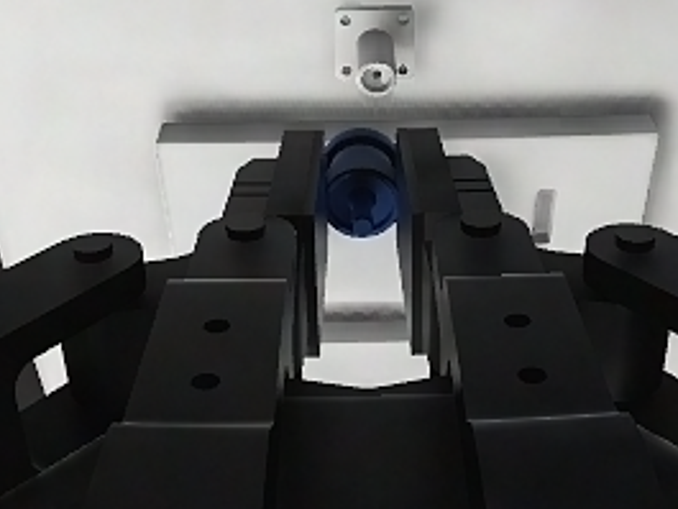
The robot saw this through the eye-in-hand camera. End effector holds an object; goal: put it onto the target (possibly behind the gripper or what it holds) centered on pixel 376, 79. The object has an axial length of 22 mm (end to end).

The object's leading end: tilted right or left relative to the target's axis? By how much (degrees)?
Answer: 0°
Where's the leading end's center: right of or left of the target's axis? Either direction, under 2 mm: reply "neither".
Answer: left
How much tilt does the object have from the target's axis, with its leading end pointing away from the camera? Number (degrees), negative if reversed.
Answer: 9
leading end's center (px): (360, 163)
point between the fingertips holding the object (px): (361, 199)
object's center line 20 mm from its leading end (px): (362, 219)
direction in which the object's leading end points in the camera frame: [-0.02, -0.35, 0.94]
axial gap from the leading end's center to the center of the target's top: 28 mm
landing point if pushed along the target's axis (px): (358, 83)
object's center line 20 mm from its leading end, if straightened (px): (362, 234)
